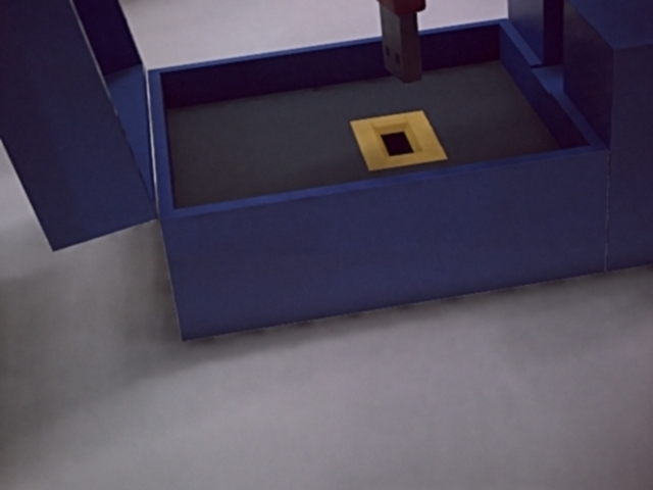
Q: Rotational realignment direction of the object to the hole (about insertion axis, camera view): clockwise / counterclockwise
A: clockwise

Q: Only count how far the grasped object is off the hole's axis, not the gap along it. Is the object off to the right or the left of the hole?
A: It's off to the right.

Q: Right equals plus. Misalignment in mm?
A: 2.4 mm

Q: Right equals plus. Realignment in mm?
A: -2.4 mm
